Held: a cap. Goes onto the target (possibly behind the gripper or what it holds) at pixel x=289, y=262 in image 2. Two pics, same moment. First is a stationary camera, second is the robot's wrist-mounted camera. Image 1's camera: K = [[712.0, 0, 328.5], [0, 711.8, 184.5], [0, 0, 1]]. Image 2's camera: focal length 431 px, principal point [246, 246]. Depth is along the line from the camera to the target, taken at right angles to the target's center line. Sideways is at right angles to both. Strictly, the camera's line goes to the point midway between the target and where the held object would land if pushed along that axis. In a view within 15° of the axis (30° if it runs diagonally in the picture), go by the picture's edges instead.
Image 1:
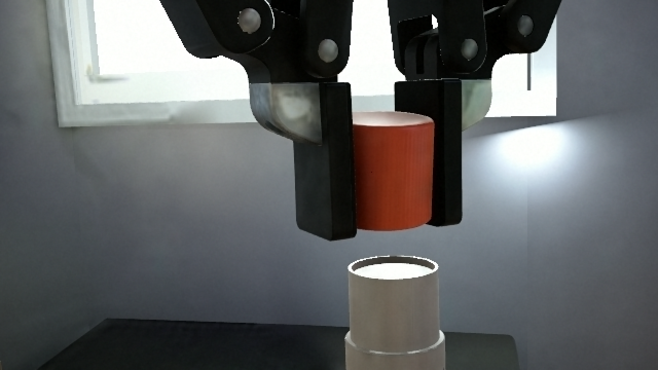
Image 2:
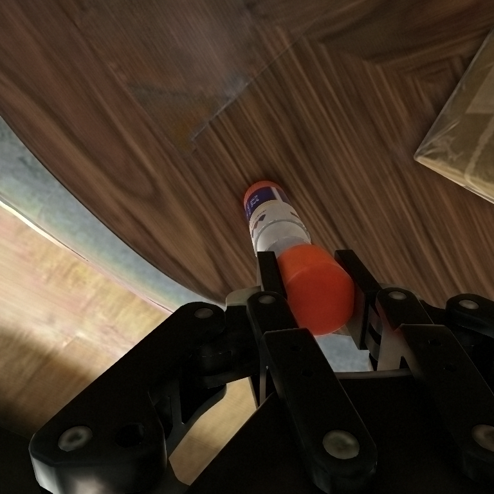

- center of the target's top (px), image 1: [392, 266]
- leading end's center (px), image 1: [379, 215]
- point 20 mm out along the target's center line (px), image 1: [390, 191]
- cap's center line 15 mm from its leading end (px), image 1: [380, 158]
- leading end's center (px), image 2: [303, 277]
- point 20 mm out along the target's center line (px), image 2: [297, 283]
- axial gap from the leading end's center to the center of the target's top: 14 mm
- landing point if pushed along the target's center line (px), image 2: [297, 262]
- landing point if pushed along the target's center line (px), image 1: [380, 268]
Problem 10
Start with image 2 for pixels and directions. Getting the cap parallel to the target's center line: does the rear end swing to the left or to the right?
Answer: left
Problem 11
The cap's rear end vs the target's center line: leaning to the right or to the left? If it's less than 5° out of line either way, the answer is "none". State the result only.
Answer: none
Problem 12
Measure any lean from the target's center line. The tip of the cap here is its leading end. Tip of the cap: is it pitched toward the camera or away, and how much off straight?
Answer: Away, 6°
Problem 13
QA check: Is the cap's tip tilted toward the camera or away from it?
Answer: The tip is tilted 6° away from the camera.
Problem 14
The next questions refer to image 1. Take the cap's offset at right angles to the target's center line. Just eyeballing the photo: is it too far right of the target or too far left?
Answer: It's too far left.
